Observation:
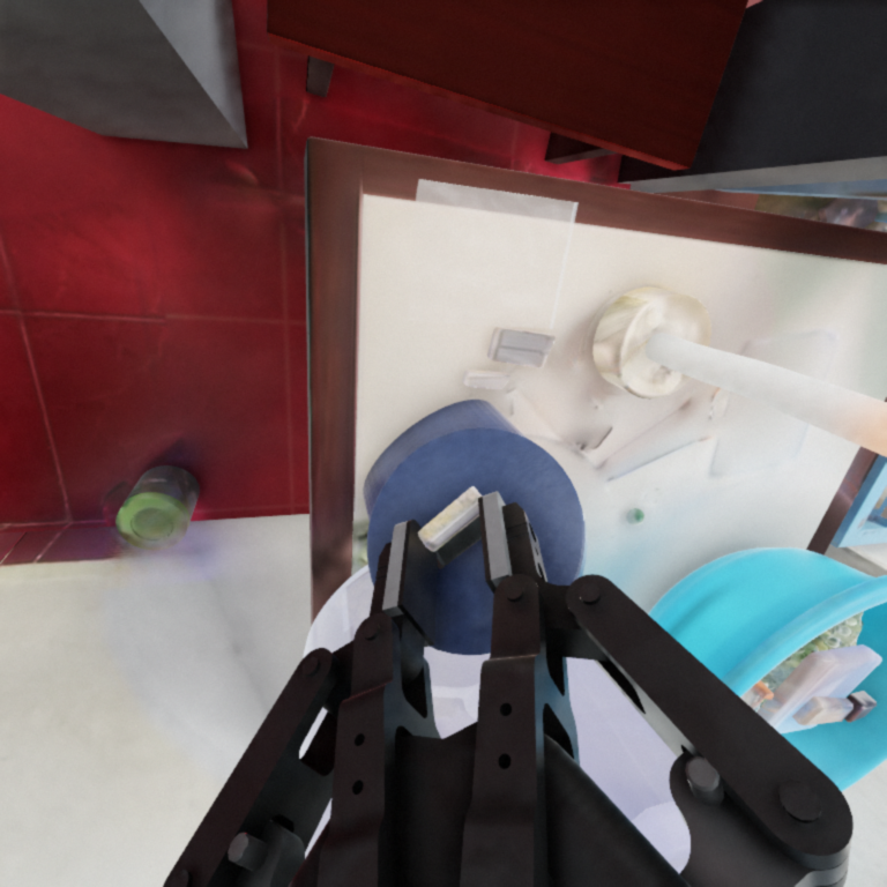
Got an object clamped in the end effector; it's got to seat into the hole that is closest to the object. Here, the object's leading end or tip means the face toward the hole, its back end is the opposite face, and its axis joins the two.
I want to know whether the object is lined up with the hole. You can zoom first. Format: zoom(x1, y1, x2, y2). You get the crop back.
zoom(390, 430, 550, 590)
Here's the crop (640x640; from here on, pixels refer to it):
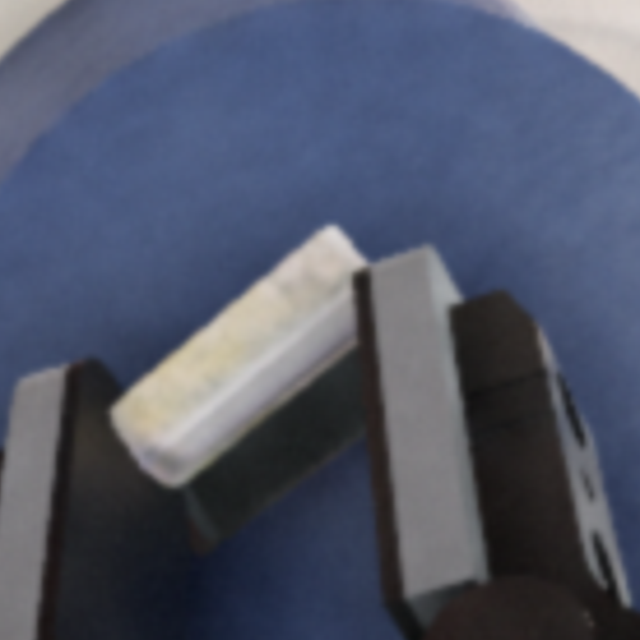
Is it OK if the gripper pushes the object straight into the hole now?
No. Twist the object 3° clockwise, as seen from its back end. Then push it straight in.
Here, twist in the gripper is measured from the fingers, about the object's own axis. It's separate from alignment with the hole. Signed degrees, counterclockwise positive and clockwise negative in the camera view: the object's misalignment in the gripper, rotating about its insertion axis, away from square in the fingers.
24°
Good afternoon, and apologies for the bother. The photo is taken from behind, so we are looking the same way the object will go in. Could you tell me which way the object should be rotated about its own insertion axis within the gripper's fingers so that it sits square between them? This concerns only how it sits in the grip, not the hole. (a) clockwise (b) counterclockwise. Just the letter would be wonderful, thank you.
a
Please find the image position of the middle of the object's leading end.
(272, 377)
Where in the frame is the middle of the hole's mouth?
(307, 403)
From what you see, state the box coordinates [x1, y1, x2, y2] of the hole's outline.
[152, 264, 468, 545]
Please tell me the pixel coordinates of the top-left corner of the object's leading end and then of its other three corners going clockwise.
(151, 438), (355, 266), (395, 315), (187, 489)
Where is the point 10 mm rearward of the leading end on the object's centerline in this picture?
(235, 351)
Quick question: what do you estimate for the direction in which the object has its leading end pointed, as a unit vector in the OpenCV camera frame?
[0.34, 0.38, 0.86]
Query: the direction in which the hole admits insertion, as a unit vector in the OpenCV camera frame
[0.34, 0.37, 0.86]
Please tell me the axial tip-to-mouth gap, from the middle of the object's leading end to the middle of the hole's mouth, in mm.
11 mm
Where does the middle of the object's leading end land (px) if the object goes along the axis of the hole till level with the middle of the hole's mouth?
(307, 402)
